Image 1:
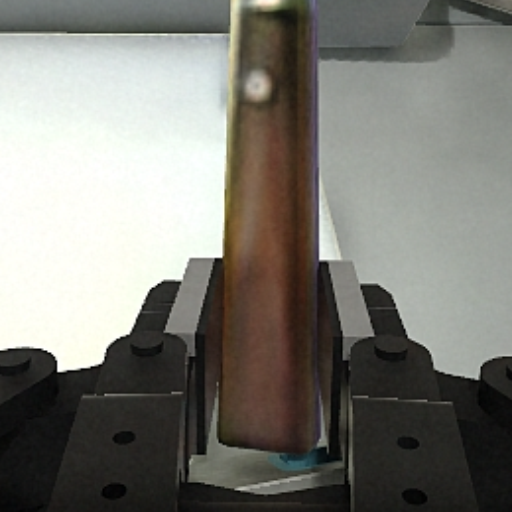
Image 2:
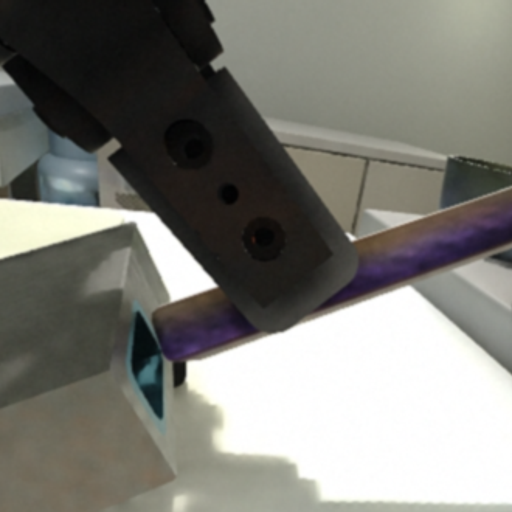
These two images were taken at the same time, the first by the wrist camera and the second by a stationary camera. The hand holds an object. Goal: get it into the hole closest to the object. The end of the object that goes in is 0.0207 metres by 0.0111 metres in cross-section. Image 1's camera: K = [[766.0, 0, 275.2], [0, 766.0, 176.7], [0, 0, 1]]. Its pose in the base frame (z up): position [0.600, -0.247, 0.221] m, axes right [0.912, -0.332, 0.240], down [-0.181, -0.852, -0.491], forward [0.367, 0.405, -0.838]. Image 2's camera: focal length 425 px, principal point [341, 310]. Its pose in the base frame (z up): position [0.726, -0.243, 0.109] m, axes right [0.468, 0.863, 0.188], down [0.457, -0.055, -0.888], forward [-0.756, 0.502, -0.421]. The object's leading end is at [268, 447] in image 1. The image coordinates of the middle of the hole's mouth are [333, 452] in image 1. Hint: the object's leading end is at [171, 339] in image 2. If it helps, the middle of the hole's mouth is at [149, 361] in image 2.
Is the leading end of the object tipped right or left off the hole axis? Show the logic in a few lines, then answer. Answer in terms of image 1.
Leading end at [268, 447]
50 mm back along its center line: [272, 206]
If it were straight, that would be at [246, 207]
The difference has a component of 25.7 px right
At about 4.7 px/mm, that's 25.7 / 4.7 = 5.5 mm
Its rear end leans asin(5.5 / 50) = 6° that way, so its leading end points left
Answer: left
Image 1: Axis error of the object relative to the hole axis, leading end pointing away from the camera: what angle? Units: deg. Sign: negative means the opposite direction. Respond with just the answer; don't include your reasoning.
+2
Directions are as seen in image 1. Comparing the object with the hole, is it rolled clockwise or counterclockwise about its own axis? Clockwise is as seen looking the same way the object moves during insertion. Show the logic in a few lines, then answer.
Across its leading end, its midline runs from [224, 442] to [314, 452]
Matched to the hole, that would run from [222, 450] to [313, 443]
So it's rolled about 37° clockwise
Answer: clockwise
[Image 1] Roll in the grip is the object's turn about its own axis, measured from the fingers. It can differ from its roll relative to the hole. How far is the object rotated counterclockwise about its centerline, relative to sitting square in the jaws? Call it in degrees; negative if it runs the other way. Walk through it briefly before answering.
Across its leading end, its midline runs from [224, 442] to [314, 452]
Square in the fingers, that would run from [220, 446] to [316, 447]
So it's rolled about 19° clockwise
Answer: -19
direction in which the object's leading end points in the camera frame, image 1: [-0.01, 1.00, -0.07]
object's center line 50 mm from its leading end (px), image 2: [398, 258]
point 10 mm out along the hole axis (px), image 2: [206, 341]
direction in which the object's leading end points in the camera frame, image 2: [-0.94, 0.34, -0.09]
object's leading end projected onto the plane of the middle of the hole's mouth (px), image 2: [159, 343]
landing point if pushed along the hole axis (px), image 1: [269, 458]
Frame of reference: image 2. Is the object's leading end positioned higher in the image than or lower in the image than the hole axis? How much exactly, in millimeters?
higher, 2.6 mm
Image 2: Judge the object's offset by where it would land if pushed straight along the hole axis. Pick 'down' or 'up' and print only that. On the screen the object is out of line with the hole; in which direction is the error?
up
